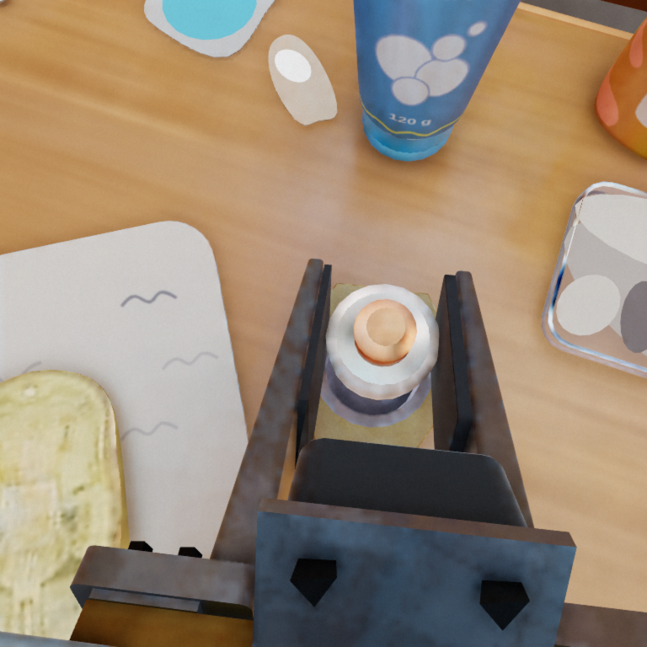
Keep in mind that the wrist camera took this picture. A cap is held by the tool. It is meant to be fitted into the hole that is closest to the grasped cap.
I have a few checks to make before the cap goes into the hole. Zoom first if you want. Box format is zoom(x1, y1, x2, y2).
zoom(250, 280, 440, 470)
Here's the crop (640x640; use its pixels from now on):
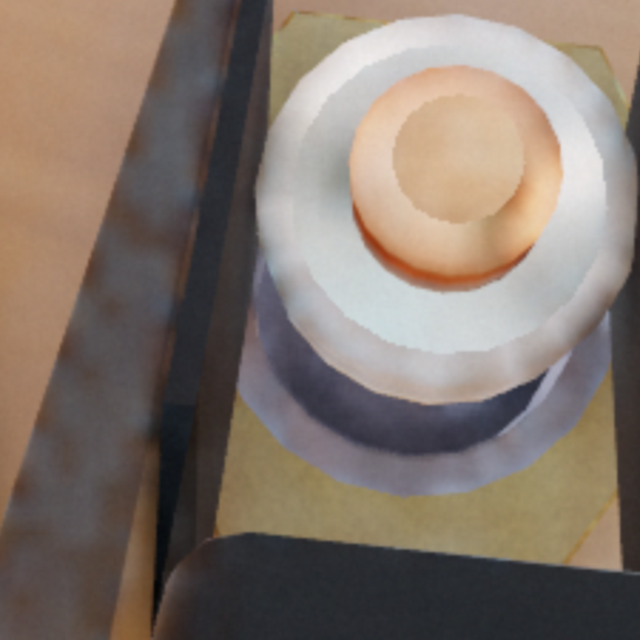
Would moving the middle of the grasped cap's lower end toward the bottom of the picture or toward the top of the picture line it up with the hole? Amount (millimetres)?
Down, 2.6 mm
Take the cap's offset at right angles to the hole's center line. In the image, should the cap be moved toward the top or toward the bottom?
Bottom
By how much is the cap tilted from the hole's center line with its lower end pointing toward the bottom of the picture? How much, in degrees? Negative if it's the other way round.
-1
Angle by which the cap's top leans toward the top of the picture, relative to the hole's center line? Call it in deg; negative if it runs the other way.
-1
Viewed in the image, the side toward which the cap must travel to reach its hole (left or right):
Left
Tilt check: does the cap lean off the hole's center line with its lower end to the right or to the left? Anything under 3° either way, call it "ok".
ok
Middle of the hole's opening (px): [416, 291]
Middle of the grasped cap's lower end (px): [438, 230]
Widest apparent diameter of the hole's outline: 330 px
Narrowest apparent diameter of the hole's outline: 320 px
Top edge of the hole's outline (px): [413, 130]
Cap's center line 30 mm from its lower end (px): [454, 173]
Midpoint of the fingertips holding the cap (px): [452, 95]
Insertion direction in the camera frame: [0.03, 0.20, 0.98]
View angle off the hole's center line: 8°
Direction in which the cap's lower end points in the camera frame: [0.06, 0.19, 0.98]
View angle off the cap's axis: 8°
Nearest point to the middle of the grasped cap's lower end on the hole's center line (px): [429, 258]
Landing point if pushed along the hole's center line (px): [424, 265]
